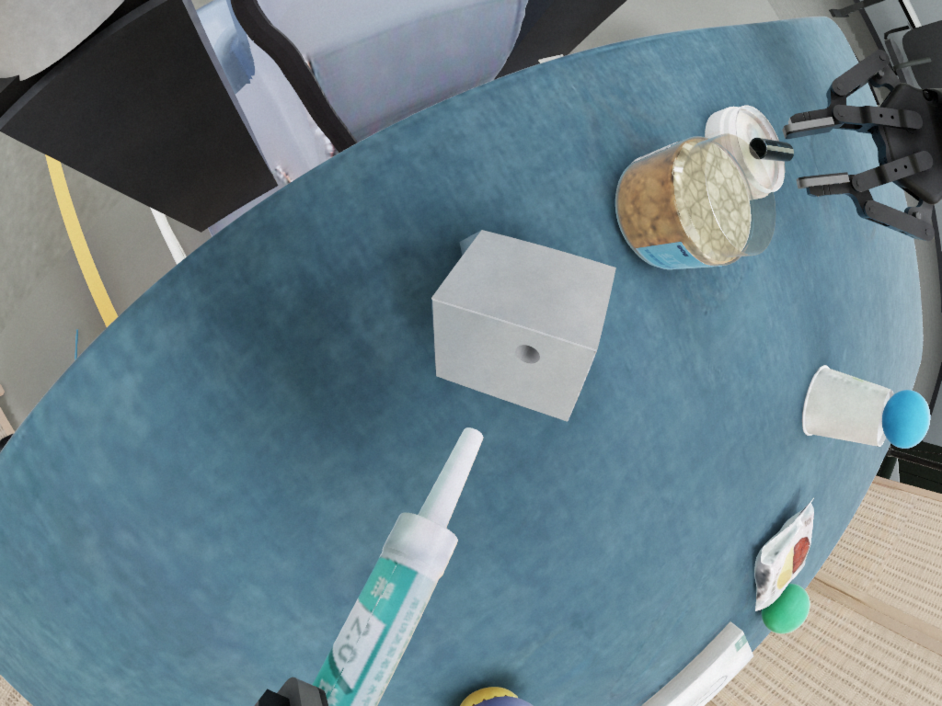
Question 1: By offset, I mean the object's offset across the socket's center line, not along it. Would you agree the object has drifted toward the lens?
No
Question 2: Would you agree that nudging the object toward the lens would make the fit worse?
No
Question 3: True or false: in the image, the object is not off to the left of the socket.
False
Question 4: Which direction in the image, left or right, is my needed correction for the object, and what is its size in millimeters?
Right, 5.1 mm
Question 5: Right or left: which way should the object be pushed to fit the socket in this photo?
It should be pushed to the right.
